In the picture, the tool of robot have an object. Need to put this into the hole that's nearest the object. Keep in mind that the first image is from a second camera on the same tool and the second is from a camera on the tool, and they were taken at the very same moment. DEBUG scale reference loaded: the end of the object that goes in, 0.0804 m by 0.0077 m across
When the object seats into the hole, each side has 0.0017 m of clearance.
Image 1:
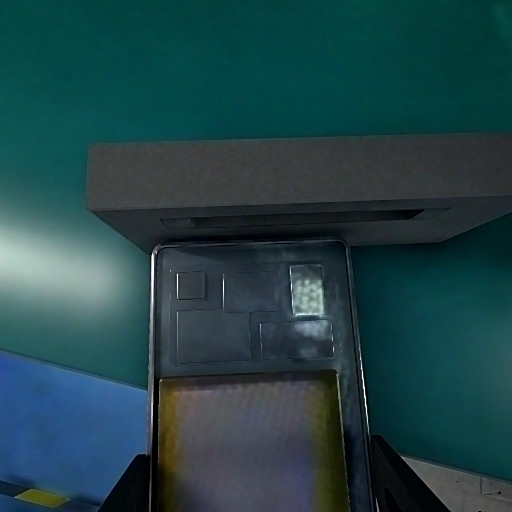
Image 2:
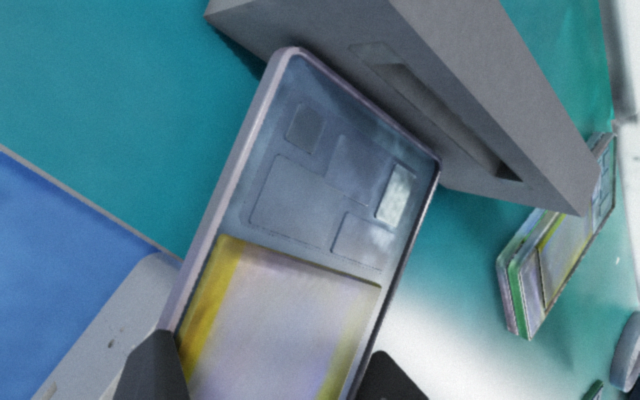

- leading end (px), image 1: [251, 240]
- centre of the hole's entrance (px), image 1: [305, 218]
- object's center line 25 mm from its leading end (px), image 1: [253, 301]
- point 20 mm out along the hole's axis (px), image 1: [309, 273]
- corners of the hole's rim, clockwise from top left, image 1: [186, 218], [426, 209], [410, 219], [191, 228]
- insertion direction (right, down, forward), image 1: [-0.05, -0.98, 0.20]
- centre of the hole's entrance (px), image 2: [461, 134]
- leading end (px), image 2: [377, 111]
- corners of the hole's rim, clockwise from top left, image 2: [368, 64], [402, 62], [524, 182], [496, 177]
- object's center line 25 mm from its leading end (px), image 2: [348, 183]
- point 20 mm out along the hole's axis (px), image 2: [438, 193]
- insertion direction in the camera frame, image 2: [0.37, -0.93, 0.06]
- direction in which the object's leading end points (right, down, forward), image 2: [0.38, -0.92, 0.07]
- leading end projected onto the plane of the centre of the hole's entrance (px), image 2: [380, 104]
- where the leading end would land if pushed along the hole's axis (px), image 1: [251, 235]
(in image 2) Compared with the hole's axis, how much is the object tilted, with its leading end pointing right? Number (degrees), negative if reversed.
0.3
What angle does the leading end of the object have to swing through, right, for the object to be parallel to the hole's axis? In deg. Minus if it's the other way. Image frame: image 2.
-0.3
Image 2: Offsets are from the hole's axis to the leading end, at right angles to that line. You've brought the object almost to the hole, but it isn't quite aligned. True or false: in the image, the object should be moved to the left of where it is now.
False
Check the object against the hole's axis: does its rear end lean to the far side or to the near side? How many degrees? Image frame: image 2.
0.8° to the near side
